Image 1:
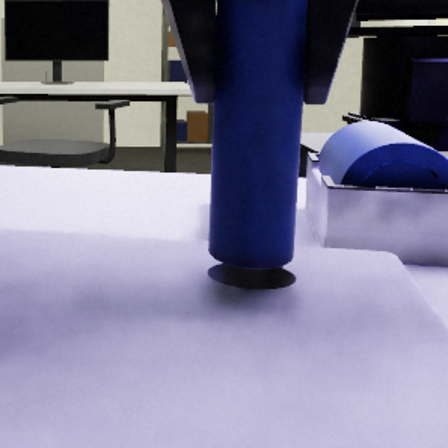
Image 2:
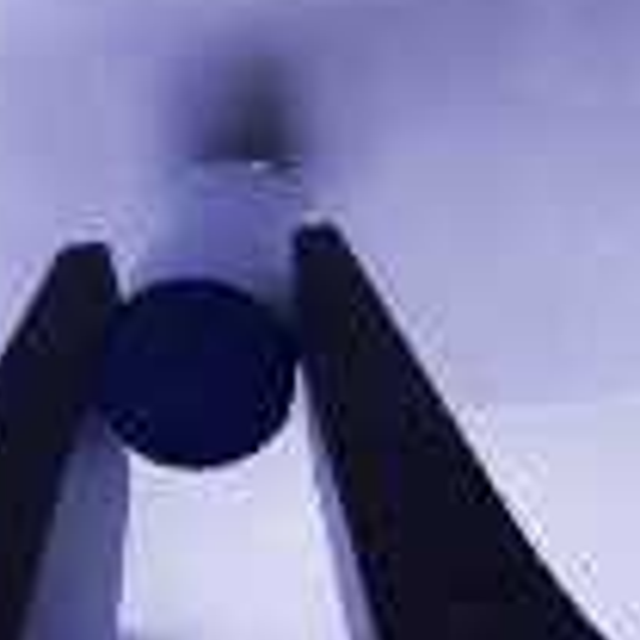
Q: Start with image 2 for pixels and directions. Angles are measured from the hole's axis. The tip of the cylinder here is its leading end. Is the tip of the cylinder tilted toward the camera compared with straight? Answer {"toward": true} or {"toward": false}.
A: {"toward": false}
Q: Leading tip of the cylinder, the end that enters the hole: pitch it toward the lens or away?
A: Toward the lens
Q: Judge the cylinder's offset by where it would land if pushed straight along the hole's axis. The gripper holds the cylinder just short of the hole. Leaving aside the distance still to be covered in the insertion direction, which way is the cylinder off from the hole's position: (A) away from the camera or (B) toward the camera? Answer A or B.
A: B
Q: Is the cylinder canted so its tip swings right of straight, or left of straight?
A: Right
